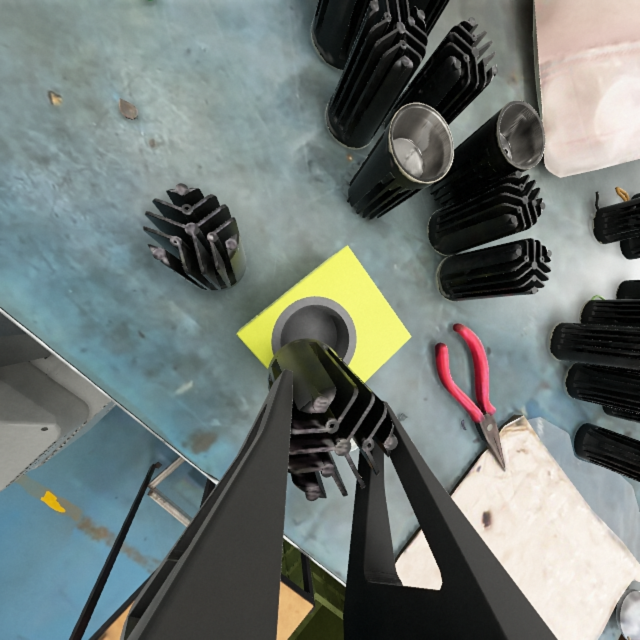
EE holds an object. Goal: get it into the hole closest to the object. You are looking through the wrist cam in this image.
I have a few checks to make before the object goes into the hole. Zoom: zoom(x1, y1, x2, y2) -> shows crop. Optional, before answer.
zoom(220, 250, 430, 460)
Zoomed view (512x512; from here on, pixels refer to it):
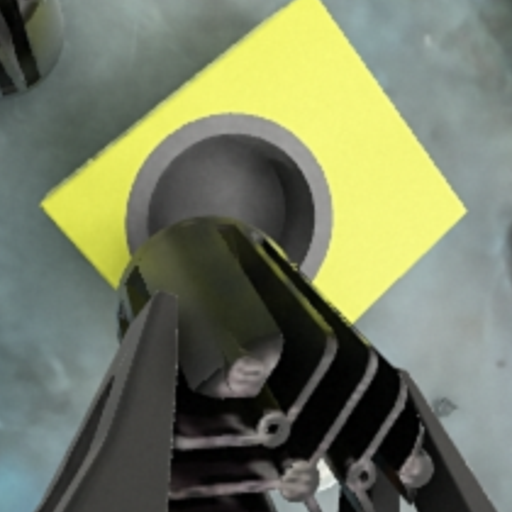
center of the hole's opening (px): [234, 220]
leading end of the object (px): [207, 304]
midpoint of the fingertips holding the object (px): [272, 345]
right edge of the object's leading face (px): [293, 299]
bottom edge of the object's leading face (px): [205, 390]
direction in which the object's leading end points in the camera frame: [-0.24, -0.13, 0.96]
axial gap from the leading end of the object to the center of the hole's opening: 8.9 mm
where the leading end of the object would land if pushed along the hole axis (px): [200, 296]
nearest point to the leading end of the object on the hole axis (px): [243, 224]
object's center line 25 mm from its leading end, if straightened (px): [231, 331]

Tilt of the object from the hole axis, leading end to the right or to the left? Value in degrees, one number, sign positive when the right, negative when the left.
2.1

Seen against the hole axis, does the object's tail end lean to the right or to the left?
left

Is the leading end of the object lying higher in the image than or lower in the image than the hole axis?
lower

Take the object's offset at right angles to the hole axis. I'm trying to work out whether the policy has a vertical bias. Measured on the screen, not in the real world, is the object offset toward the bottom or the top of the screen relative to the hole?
Bottom

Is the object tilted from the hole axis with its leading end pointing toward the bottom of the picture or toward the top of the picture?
up

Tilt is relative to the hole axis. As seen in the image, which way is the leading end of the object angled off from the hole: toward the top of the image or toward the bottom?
top
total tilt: 5.9°
